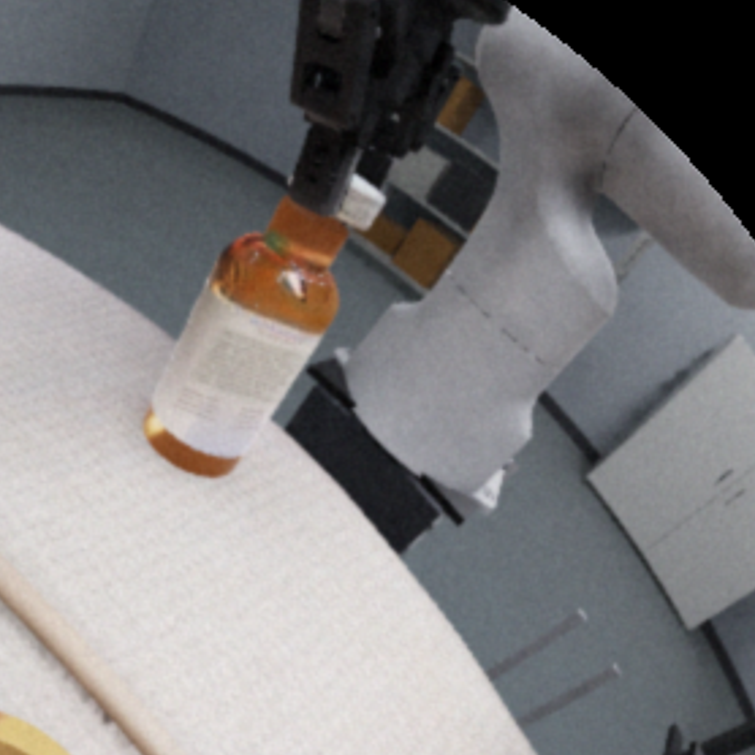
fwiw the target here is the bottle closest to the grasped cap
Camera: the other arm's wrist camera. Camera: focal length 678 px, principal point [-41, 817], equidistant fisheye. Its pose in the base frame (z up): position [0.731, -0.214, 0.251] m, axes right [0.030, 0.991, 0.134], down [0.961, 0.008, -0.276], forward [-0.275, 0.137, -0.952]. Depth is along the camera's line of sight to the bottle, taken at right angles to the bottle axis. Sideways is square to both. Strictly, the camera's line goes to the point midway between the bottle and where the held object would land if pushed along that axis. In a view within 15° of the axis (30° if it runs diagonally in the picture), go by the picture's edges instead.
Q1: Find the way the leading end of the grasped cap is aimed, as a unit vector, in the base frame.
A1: [-0.02, -0.03, -1.00]

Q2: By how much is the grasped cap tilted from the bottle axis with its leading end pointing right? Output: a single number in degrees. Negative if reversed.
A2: -2

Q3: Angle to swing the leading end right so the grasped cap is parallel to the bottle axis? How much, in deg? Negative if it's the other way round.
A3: +2

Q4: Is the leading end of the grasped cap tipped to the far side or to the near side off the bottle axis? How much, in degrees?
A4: 0°

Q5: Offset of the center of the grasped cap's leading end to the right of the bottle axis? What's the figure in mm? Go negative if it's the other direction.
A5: +2.3

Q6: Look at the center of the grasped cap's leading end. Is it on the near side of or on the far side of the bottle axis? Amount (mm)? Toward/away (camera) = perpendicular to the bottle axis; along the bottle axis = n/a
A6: Hard to tell from this view: somewhere between 7.0 mm to the near side and 20.0 mm to the far side. A closer look or another angle would help.

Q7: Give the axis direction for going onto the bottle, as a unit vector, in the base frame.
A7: [0.00, 0.00, -1.00]
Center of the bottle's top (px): [316, 214]
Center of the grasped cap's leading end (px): [328, 204]
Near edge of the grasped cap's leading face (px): [324, 212]
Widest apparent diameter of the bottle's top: 76 px
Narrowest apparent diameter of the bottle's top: 14 px
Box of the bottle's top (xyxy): [282, 195, 349, 235]
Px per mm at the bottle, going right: 2.2
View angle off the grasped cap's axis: 78°
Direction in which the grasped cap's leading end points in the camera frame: [-0.17, 0.26, 0.95]
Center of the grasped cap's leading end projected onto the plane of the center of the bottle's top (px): [320, 218]
